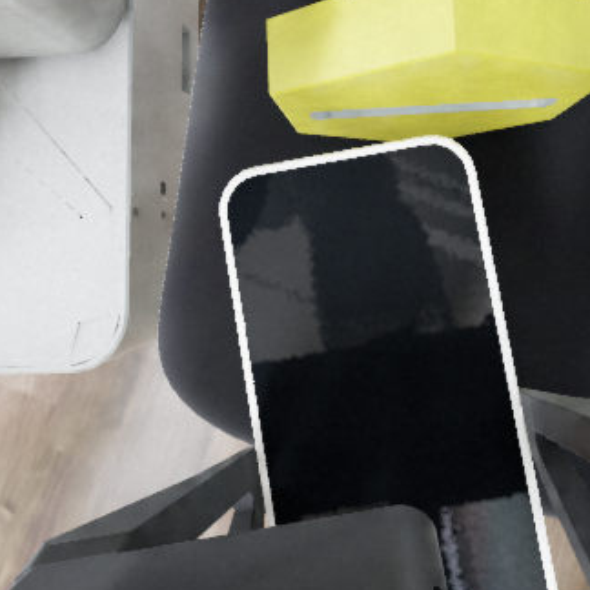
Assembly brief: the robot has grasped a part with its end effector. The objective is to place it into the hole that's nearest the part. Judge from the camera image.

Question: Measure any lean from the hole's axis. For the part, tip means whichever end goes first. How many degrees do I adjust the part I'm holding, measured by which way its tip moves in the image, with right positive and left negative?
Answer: 7°
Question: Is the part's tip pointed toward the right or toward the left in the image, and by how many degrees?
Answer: Toward the left, 7°
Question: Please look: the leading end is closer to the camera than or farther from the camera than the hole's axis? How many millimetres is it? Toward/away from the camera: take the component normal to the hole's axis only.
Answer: Hard to tell from this view: probably between 36.0 mm closer and 25.0 mm closer. I'd look again from closer, or from another side.
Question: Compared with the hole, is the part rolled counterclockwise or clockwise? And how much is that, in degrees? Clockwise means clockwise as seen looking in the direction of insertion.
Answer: Counterclockwise, 1 degree
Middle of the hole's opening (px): x=431, y=109
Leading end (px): x=339, y=152
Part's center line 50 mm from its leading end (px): x=367, y=313
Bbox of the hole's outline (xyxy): [322, 99, 545, 118]
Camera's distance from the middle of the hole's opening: 20.3 cm
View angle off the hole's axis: 77 degrees
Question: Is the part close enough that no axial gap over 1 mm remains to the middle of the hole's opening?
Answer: No
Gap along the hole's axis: 18.3 mm
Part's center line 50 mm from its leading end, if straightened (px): x=347, y=315
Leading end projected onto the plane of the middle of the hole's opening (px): x=337, y=94
